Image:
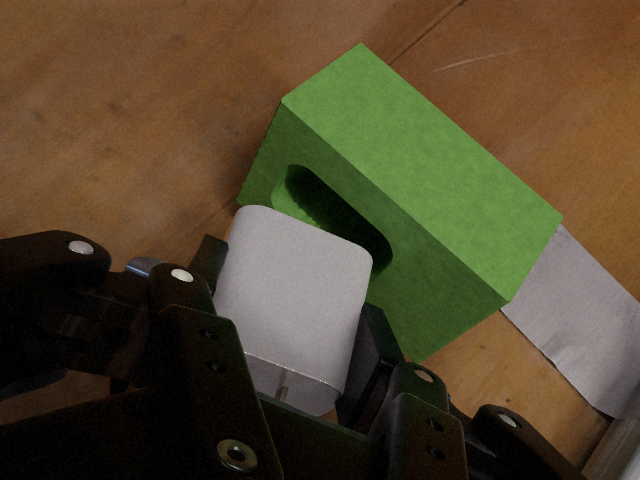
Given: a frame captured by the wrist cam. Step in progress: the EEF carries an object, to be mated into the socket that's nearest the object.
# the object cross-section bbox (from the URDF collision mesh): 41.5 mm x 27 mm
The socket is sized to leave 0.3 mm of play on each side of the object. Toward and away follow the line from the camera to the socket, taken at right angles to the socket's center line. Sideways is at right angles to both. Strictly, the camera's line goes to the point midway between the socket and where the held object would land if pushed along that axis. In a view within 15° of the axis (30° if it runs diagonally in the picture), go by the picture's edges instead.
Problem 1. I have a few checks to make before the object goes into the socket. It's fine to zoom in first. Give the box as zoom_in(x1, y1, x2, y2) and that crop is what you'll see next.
zoom_in(110, 130, 440, 460)
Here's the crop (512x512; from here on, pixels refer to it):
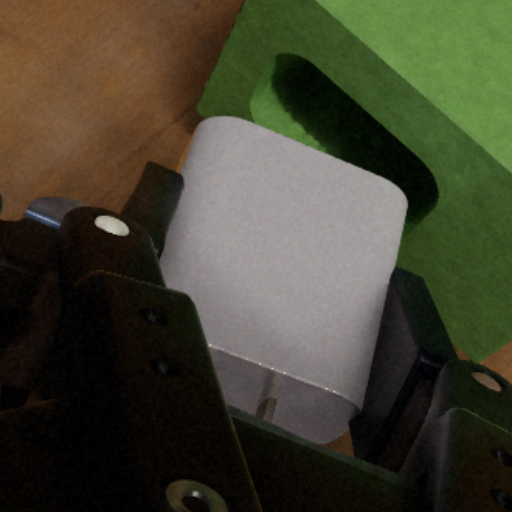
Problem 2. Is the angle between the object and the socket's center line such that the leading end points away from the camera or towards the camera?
away
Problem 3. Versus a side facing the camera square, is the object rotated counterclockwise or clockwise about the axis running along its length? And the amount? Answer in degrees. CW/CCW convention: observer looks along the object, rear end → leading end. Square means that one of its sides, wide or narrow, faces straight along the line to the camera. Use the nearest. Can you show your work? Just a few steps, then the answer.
Across its leading end, its midline runs from [188, 141] to [391, 226]
Square to the camera, that would run from [185, 153] to [398, 216]
So it's rolled about 11° clockwise
Final answer: 11° clockwise
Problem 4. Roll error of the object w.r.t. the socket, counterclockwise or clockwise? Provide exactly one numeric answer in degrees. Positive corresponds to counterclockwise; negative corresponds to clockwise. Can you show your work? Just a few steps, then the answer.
Across its leading end, its midline runs from [188, 141] to [391, 226]
Matched to the socket, that would run from [188, 142] to [392, 225]
So it's rolled about 1° clockwise
Final answer: -1
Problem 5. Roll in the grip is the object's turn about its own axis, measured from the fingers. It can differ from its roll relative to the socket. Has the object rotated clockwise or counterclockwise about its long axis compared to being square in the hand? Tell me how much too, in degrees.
0°
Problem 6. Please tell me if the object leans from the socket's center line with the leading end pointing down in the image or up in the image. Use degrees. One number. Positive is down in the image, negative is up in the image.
-24
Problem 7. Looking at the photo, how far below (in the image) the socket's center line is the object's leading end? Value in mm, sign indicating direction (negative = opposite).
-1.5
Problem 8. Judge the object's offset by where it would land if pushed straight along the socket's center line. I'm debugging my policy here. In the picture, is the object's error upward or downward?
Upward
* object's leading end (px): [292, 184]
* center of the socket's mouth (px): [339, 149]
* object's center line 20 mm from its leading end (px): [265, 276]
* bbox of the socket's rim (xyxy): [250, 53, 437, 238]
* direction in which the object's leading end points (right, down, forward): [0.22, -0.79, 0.57]
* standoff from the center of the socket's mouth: 13.9 mm
